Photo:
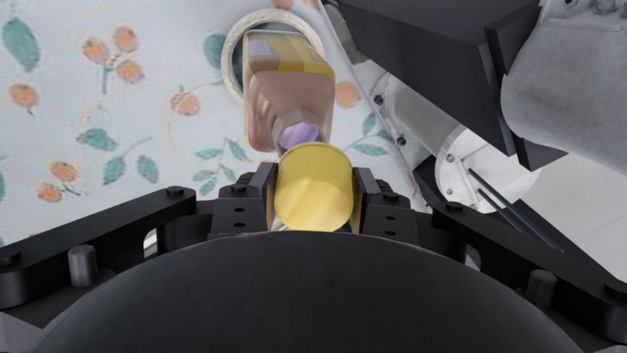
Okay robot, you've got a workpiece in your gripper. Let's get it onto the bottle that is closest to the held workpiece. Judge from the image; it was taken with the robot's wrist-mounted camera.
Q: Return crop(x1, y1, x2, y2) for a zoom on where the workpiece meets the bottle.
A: crop(260, 110, 400, 250)
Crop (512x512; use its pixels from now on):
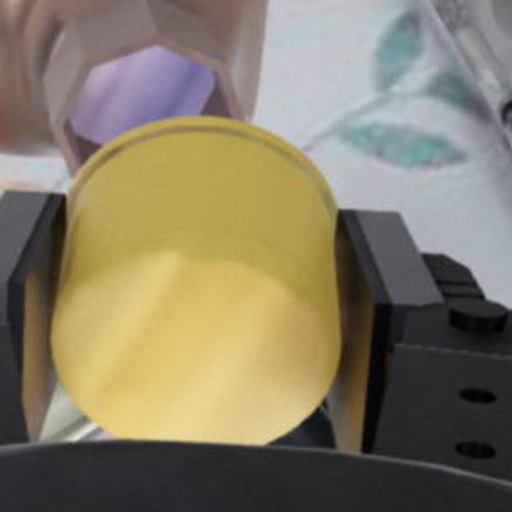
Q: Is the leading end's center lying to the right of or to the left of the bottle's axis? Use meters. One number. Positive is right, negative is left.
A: 0.002
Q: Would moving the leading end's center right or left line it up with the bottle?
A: Left
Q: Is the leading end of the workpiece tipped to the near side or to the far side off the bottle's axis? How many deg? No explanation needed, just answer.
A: Near side, 7°
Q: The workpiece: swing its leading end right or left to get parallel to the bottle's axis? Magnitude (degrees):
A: Left, 13°
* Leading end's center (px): (200, 233)
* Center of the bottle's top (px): (151, 129)
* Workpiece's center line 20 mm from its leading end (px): (195, 345)
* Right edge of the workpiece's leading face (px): (337, 205)
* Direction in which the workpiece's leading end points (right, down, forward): [0.03, -0.60, 0.80]
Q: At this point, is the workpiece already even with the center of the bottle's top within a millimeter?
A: No
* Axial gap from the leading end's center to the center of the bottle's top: 0.032 m
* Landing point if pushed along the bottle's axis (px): (163, 129)
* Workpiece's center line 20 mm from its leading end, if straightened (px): (229, 317)
